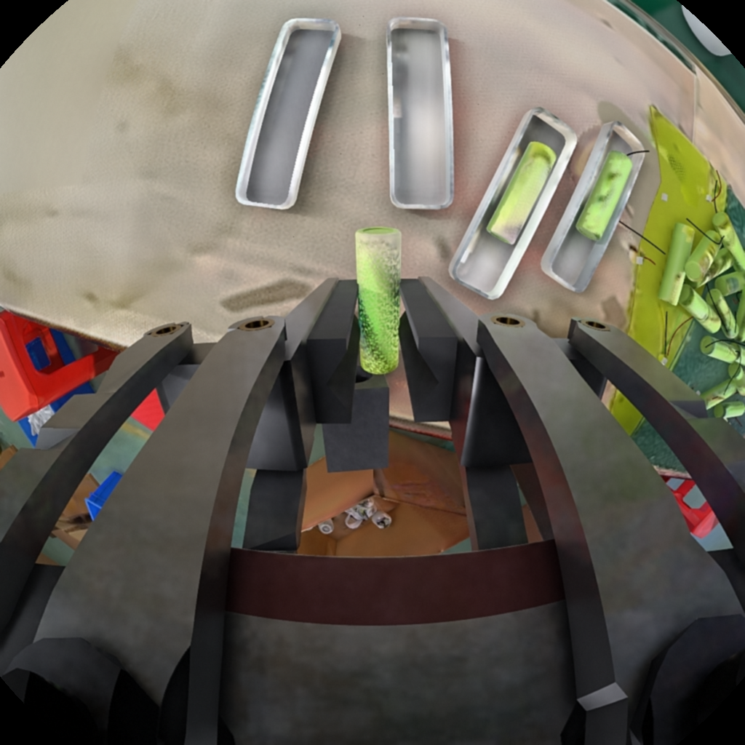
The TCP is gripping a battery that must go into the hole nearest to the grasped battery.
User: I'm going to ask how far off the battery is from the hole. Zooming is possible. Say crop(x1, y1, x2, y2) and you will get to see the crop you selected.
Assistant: crop(260, 210, 520, 470)
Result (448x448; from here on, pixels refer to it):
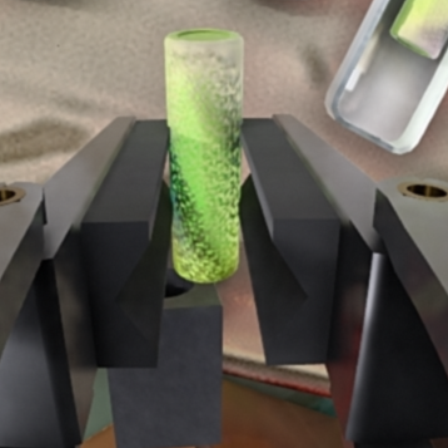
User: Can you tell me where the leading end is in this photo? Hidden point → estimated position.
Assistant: [205, 265]
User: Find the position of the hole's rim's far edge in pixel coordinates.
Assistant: [161, 267]
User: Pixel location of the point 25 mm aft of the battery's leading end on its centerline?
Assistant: [205, 164]
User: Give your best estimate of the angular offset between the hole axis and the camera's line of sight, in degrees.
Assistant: 64
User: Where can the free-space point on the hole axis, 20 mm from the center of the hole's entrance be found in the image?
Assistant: [156, 203]
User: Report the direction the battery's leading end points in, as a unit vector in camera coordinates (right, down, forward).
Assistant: [0.02, 0.81, 0.58]
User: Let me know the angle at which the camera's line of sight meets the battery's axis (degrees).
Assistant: 56
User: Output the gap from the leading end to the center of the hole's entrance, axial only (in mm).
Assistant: 6.7
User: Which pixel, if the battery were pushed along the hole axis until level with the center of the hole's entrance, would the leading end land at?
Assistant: [206, 291]
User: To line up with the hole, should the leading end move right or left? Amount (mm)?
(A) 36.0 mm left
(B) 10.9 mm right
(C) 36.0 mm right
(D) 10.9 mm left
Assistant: D
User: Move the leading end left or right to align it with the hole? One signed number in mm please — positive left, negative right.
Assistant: +10.9
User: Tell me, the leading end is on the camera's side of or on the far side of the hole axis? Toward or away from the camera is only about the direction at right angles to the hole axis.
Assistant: camera's side
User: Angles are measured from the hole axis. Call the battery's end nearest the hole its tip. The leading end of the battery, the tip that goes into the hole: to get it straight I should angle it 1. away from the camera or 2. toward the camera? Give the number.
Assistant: 2
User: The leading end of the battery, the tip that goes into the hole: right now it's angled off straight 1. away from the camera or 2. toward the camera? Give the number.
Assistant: 1
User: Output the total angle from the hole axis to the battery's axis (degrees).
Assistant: 10
